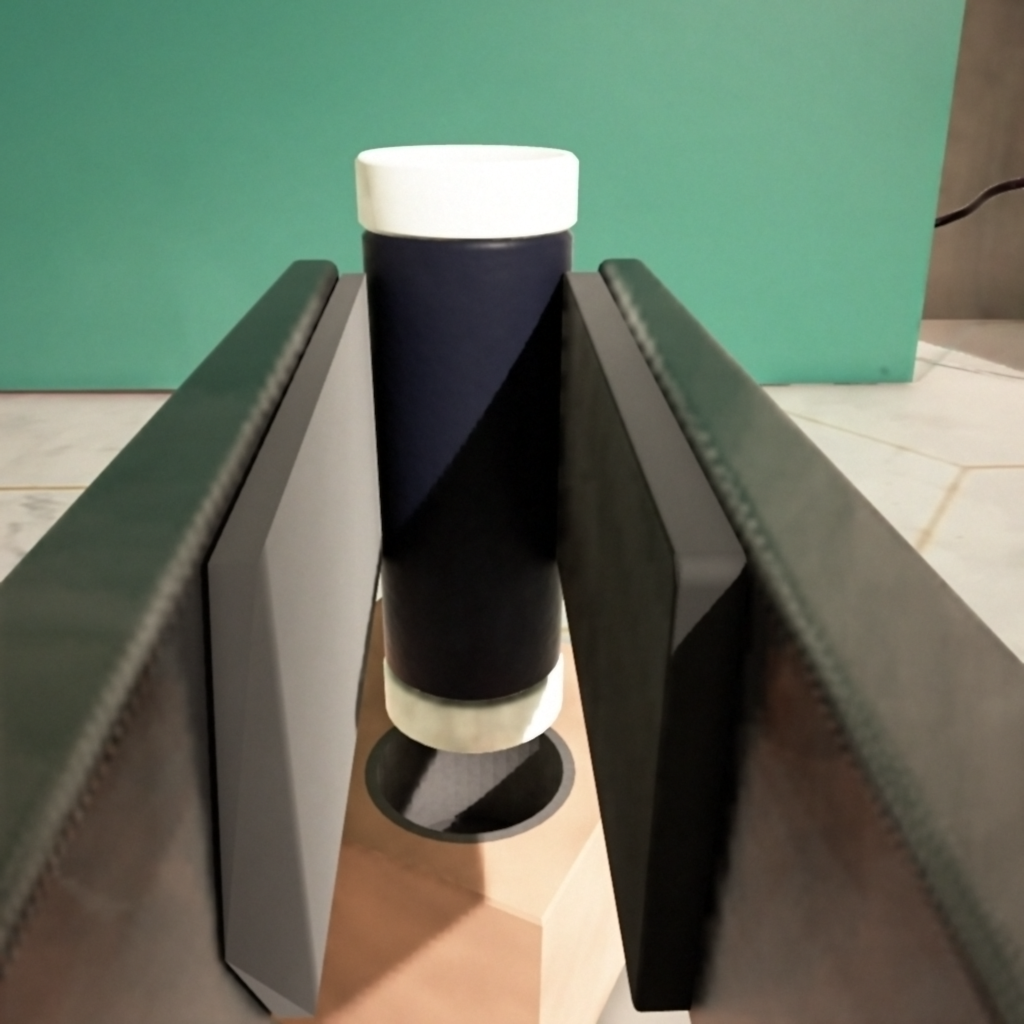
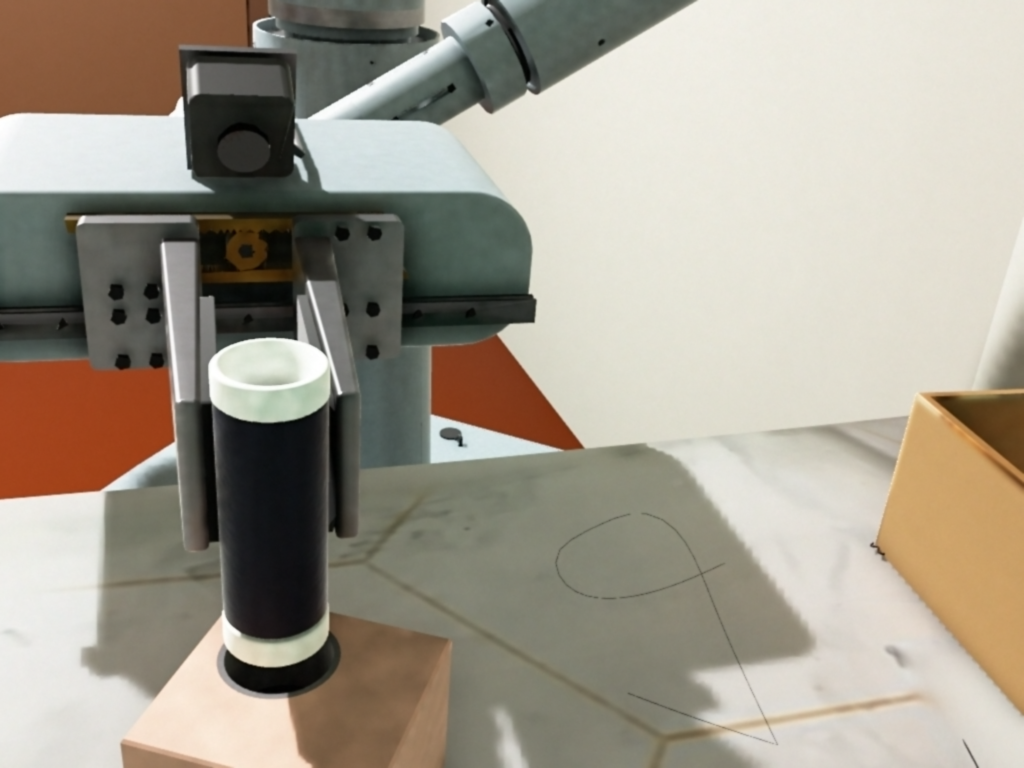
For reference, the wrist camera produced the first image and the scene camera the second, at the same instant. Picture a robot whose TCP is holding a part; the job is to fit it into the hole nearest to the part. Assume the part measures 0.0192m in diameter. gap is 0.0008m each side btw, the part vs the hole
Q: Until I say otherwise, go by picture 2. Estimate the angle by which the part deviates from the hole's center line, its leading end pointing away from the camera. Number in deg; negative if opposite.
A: +1
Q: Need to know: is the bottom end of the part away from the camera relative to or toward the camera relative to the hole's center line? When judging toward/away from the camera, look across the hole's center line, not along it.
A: toward
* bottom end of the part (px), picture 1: [474, 700]
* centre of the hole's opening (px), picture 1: [470, 766]
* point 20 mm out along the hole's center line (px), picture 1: [469, 612]
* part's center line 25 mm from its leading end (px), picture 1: [471, 492]
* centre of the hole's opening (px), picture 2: [279, 656]
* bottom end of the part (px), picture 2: [276, 632]
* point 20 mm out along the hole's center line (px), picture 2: [276, 571]
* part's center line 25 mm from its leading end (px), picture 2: [274, 523]
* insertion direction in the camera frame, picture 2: [-0.07, 0.89, 0.44]
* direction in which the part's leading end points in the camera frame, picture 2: [-0.08, 0.88, 0.46]
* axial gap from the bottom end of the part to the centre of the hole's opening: 7.5 mm
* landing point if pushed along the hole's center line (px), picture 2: [277, 663]
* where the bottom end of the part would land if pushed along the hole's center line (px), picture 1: [474, 754]
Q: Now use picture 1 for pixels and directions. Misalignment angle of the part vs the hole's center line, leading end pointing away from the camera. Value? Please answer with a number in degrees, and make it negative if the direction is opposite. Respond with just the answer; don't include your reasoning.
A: -1
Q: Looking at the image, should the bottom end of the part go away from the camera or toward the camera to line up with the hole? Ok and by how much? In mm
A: toward, 2.1 mm
